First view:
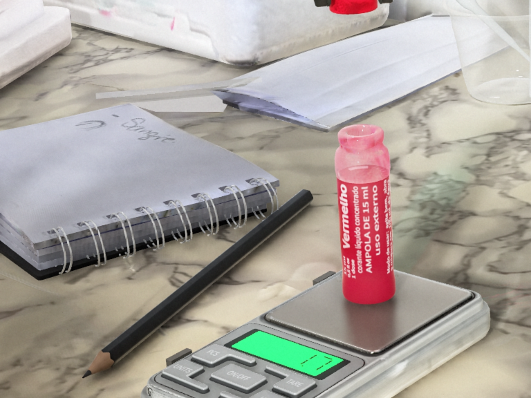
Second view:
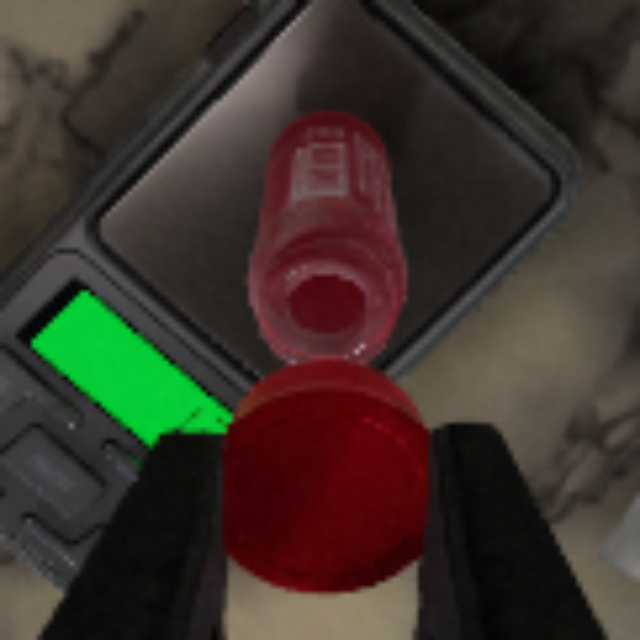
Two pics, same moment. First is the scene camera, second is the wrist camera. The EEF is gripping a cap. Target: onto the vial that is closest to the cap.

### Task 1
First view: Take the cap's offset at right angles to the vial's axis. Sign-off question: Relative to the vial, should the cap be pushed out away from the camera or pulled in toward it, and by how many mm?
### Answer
In toward the camera, 5.0 mm

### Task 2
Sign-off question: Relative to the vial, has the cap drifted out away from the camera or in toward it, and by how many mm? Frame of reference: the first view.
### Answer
Out away from the camera, 5.0 mm
